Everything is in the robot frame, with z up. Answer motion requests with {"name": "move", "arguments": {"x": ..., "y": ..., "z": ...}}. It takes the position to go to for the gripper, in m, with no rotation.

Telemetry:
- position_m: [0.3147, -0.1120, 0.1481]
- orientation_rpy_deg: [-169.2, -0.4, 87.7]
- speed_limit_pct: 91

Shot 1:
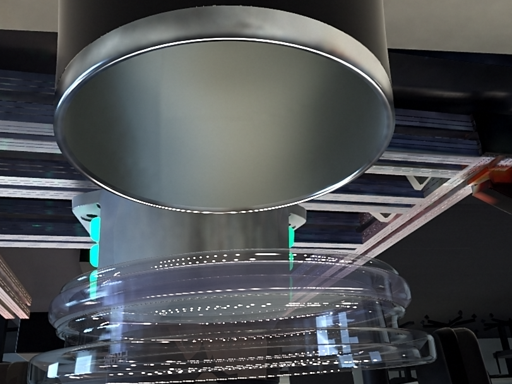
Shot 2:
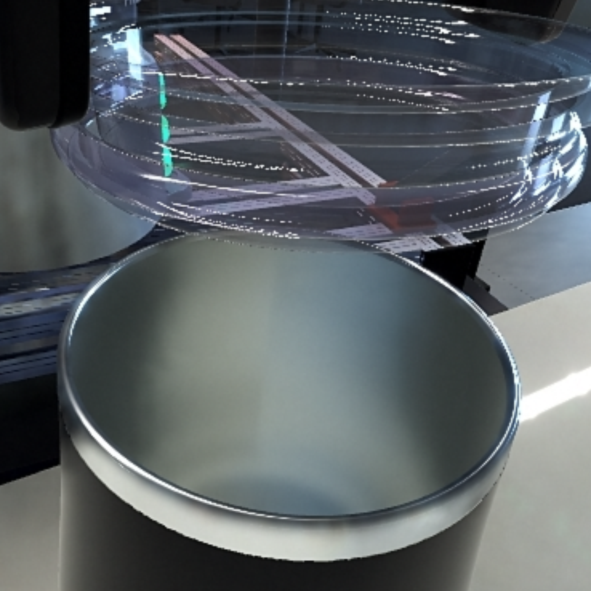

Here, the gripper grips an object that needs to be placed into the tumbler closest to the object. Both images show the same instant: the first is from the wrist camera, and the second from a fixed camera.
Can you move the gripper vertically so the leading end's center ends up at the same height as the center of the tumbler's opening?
{"name": "move", "arguments": {"x": 0.3147, "y": -0.1120, "z": 0.1143}}
